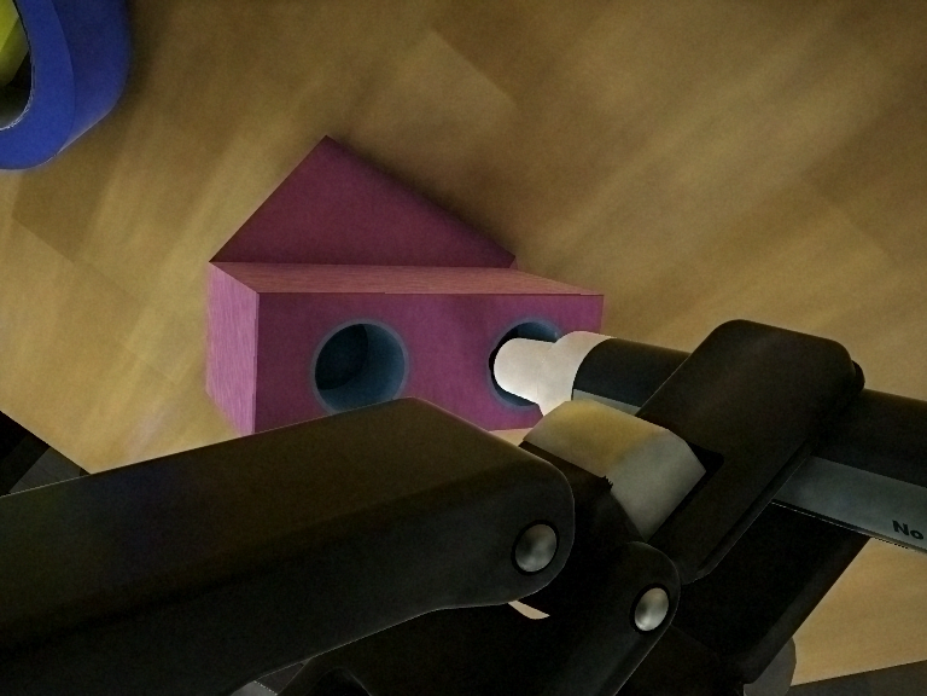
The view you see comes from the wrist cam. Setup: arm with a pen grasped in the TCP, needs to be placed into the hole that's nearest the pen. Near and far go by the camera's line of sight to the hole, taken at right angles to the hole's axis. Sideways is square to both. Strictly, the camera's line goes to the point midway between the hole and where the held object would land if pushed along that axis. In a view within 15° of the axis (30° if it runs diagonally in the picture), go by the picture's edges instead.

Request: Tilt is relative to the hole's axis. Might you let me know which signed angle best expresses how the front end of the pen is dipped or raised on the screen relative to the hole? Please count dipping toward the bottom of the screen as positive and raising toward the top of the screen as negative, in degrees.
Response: +6°
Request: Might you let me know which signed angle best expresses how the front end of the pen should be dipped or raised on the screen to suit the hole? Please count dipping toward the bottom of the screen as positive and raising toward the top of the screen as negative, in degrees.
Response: -6°
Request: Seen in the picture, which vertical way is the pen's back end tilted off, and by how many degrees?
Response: Up, 6°
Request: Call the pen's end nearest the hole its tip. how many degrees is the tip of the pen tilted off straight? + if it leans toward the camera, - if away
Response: +8°
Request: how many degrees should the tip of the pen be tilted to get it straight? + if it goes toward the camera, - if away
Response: -8°
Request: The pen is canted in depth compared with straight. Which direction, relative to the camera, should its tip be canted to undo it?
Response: Away from the camera
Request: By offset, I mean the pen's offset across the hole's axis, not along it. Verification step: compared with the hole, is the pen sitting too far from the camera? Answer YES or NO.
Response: NO
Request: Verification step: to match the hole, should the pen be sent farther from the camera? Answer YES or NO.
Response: YES
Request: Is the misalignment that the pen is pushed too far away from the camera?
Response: No
